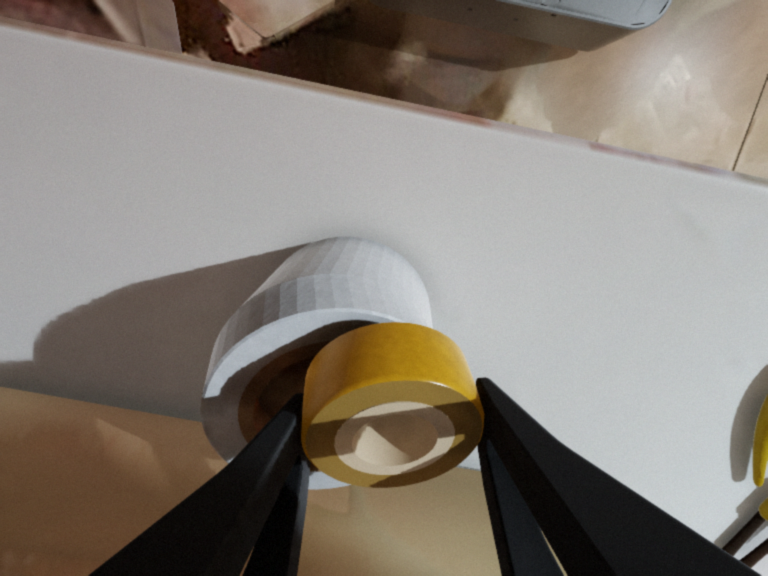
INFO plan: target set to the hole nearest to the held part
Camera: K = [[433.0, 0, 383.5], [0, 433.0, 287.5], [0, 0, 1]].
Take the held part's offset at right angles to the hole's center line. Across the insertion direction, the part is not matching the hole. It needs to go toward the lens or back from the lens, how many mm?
Back from the lens, 13 mm.
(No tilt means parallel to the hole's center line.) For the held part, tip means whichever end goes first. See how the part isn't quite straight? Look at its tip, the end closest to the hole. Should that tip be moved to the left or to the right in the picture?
Left
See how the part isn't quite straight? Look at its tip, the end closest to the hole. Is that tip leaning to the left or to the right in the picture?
Right
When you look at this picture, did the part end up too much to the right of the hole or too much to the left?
right
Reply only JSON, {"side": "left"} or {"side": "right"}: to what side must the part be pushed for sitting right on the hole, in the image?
{"side": "left"}
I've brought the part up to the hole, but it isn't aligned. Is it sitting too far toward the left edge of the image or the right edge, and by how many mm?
The right edge, 16 mm
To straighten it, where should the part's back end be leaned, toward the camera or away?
It should be leaned toward the camera.
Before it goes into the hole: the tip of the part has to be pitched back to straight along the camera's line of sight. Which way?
Away from the lens
